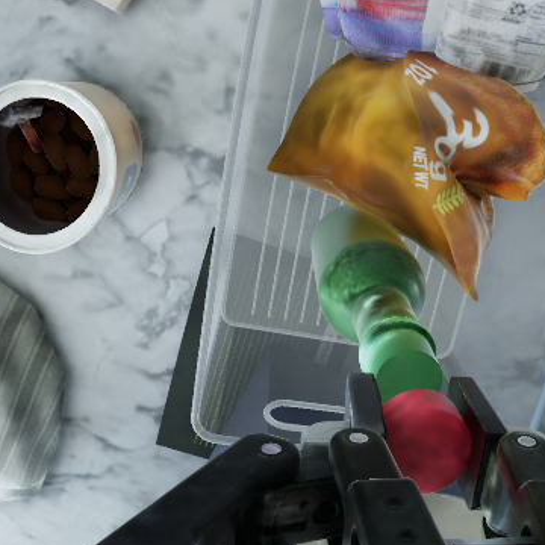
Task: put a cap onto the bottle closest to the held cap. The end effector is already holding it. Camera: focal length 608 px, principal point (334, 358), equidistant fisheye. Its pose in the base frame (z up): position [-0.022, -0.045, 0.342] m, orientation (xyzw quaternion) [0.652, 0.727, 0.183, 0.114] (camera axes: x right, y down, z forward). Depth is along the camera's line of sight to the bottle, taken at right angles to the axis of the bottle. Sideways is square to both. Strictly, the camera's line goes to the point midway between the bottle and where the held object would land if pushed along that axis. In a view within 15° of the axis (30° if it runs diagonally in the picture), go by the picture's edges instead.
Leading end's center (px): (416, 430)
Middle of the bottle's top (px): (409, 382)
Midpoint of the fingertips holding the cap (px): (407, 405)
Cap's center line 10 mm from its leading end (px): (423, 448)
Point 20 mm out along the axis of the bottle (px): (422, 415)
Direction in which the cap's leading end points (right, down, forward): [-0.07, -0.34, 0.94]
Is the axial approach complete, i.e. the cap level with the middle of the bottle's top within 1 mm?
No
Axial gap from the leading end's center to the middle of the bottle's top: 27.4 mm
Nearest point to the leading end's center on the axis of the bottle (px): (427, 429)
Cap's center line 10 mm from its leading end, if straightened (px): (423, 451)
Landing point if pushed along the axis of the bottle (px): (399, 383)
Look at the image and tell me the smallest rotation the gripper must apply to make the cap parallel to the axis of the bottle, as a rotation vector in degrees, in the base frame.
[-1, 4, 0]
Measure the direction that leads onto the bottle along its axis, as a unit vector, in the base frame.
[0.00, 0.00, -1.00]
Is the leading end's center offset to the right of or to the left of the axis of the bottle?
Left
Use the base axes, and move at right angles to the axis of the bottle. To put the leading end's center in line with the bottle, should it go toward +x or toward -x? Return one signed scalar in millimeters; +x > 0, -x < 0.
-0.6
